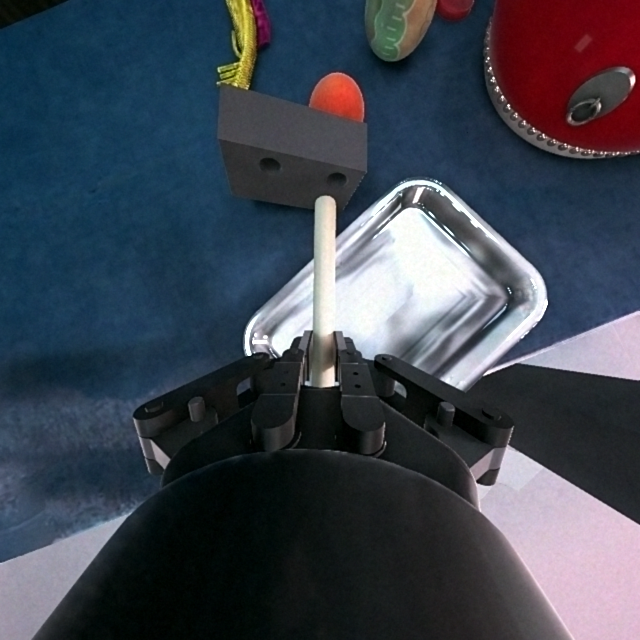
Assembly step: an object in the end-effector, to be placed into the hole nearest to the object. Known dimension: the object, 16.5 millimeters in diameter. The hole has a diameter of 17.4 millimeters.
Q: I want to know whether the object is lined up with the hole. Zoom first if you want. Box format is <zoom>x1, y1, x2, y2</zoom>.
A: <zoom>250, 140, 410, 300</zoom>
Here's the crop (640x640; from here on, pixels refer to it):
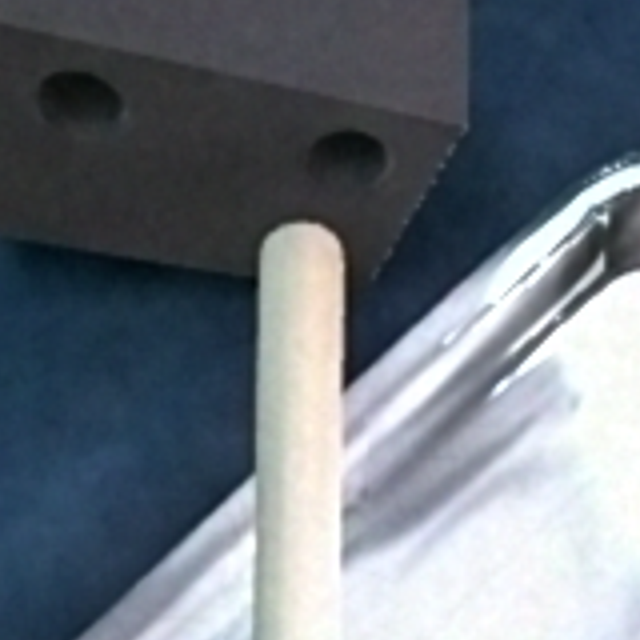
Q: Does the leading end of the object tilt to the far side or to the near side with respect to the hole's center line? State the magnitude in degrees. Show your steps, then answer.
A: If it were straight, the object would be seen about 56° from end-on
It's seen about 55° from end-on
Its rear end leans 56 - 55 = 1° to the near side, so its leading end points to the far side
=> 1 degree to the far side
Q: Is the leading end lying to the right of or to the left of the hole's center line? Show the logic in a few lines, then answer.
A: Leading end at (301, 241), hole at (346, 161)
Gap along the axis ≈ 23.0 mm
Pushed straight in, it lands at (303, 133)
Its miss has a component of 43.0 px left
Scale that way ≈ 4.82 px/mm
Offset = 43.0 / 4.82 = 8.9 mm
=> Left
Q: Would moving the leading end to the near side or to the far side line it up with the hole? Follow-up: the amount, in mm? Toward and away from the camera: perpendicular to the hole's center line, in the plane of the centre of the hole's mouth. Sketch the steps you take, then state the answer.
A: Leading end at (301, 241), hole at (346, 161)
Gap along the axis ≈ 23.0 mm
Pushed straight in, it lands at (303, 133)
Its miss has a component of 28.0 px to the near side
Scale that way ≈ 3.58 px/mm
Offset = 28.0 / 3.58 = 7.8 mm
=> 7.8 mm to the far side
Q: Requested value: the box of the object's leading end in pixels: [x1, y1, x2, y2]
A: [264, 216, 338, 264]
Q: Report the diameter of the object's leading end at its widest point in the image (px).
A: 73
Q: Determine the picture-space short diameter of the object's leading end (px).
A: 48
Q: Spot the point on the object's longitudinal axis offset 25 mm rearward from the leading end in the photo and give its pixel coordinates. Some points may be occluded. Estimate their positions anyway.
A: (299, 359)
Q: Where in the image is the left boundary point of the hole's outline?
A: (304, 161)
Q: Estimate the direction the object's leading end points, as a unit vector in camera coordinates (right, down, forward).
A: [0.02, -0.99, 0.10]
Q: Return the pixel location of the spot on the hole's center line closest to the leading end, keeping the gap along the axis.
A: (344, 265)
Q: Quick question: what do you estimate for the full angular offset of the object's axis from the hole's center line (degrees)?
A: 1
